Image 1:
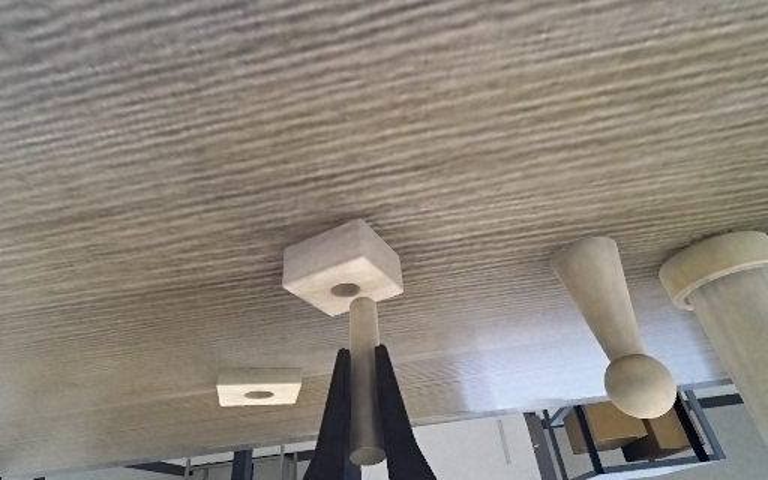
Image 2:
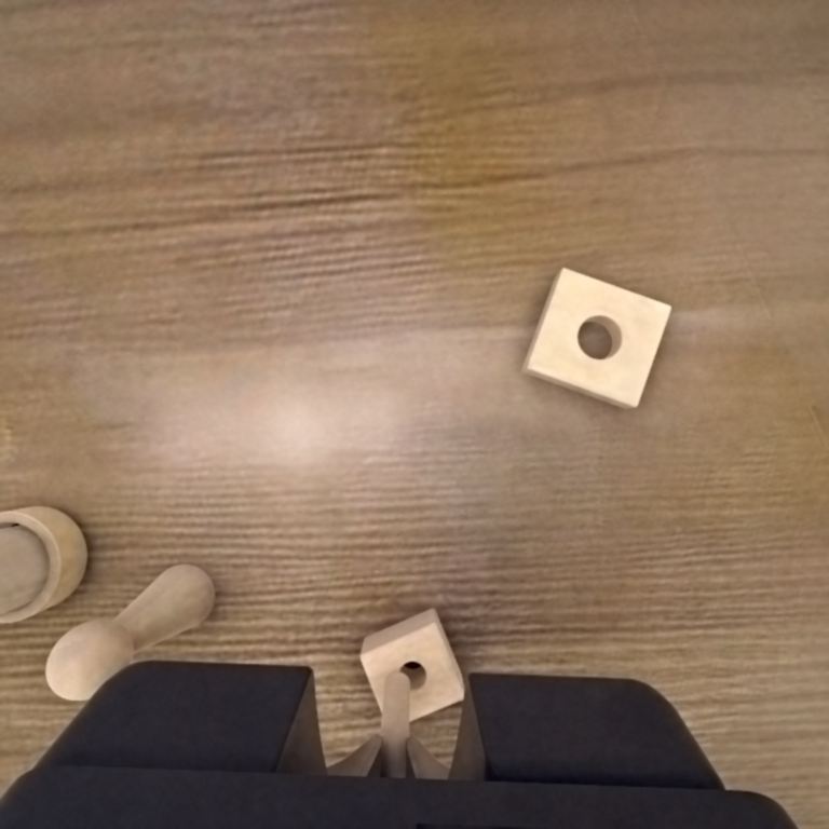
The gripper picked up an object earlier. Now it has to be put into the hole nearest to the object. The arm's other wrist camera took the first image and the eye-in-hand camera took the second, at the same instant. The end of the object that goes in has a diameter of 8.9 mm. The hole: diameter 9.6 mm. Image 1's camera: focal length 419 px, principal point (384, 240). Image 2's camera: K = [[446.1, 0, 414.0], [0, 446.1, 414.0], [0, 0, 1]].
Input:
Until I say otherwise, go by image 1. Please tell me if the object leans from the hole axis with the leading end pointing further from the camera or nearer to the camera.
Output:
Further
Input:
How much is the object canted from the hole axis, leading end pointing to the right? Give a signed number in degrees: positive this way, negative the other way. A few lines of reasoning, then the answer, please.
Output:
Leading end at (362, 305)
30 mm back along its center line: (366, 386)
If it were straight, that would be at (369, 400)
The difference has a component of 2.7 px to the left
At about 3.62 px/mm, that's 2.7 / 3.62 = 0.7 mm
Its back end leans asin(0.7 / 30) = 1° that way, so its leading end points to the right
Answer: 1
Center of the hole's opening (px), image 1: (345, 291)
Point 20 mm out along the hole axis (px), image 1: (348, 349)
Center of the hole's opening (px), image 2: (412, 676)
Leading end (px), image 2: (397, 681)
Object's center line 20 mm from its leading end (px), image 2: (394, 736)
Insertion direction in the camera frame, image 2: [0.00, 0.06, 1.00]
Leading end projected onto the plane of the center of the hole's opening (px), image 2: (398, 673)
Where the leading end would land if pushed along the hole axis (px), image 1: (361, 290)
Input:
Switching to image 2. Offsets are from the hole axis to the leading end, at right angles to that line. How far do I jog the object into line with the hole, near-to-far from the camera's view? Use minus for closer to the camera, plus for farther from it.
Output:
+0.9 mm
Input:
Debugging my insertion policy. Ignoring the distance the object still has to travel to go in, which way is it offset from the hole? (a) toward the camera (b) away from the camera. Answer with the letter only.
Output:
a
